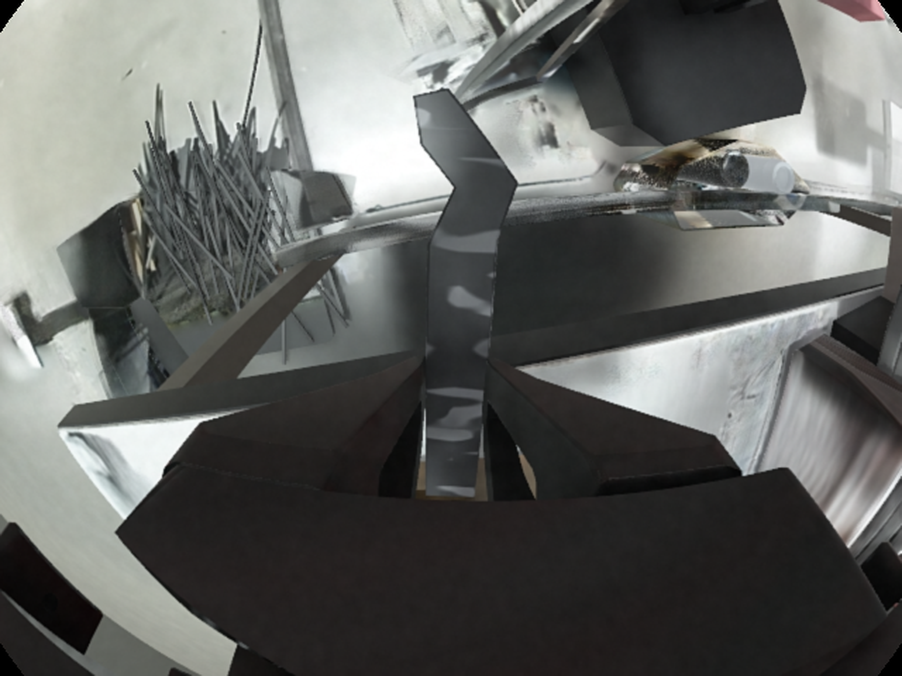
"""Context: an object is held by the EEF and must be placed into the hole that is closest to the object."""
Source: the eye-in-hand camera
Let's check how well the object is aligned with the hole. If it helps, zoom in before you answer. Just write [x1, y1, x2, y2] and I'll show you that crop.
[350, 320, 550, 520]
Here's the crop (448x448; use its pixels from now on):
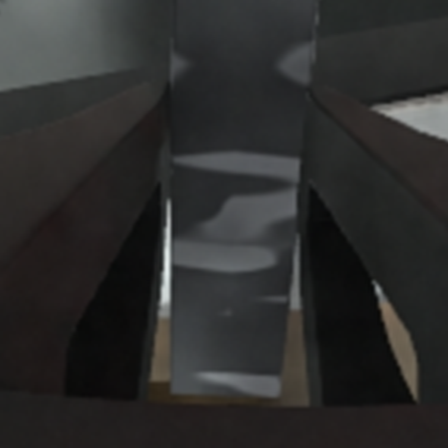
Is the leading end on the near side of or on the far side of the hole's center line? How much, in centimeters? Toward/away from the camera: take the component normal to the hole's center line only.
near side, 0.06 cm
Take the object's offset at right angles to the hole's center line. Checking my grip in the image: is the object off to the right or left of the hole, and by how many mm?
Right, 4.2 mm
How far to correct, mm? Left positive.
4.2 mm
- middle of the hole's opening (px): (199, 392)
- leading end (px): (225, 390)
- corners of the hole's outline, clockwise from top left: (139, 381), (259, 376), (262, 402), (138, 407)
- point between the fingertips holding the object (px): (235, 129)
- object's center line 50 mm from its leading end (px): (237, 141)
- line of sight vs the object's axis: 39°
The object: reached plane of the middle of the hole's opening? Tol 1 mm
yes
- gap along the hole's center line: 0.07 cm
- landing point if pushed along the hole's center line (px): (225, 392)
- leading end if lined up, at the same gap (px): (199, 389)
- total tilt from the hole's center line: 5°
